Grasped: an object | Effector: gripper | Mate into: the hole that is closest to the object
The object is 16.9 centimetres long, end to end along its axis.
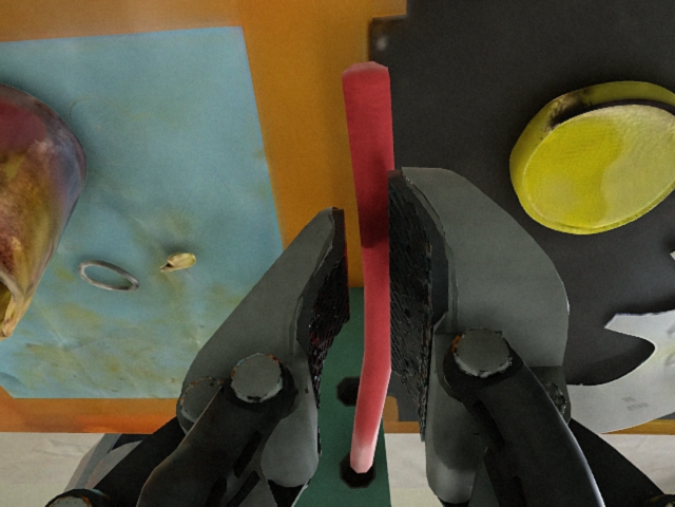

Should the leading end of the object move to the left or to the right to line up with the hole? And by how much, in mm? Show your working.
Leading end at (361, 461), hole at (357, 469)
Gap along the axis ≈ 7.9 mm
Pushed straight in, it lands at (361, 469)
Its miss has a component of 3.9 px to the right
Scale that way ≈ 2.49 px/mm
Offset = 3.9 / 2.49 = 1.6 mm
Final answer: 1.6 mm left
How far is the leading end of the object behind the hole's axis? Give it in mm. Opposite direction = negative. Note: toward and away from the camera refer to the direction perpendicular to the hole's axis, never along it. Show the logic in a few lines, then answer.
Leading end at (361, 461), hole at (357, 469)
Gap along the axis ≈ 7.9 mm
Pushed straight in, it lands at (361, 469)
Its miss has a component of 0.3 px away from the viewer
Scale that way ≈ 2.47 px/mm
Offset = 0.3 / 2.47 = 0.1 mm
Final answer: 0.1
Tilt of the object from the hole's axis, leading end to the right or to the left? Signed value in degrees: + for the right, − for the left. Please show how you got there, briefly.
Leading end at (361, 461)
50 mm back along its center line: (361, 399)
If it were straight, that would be at (358, 399)
The difference has a component of 2.4 px to the right
At about 3.05 px/mm, that's 2.4 / 3.05 = 0.8 mm
Its back end leans asin(0.8 / 50) = 1° that way, so its leading end points to the left
Final answer: -1
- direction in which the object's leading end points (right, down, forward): [0.03, 0.67, 0.74]
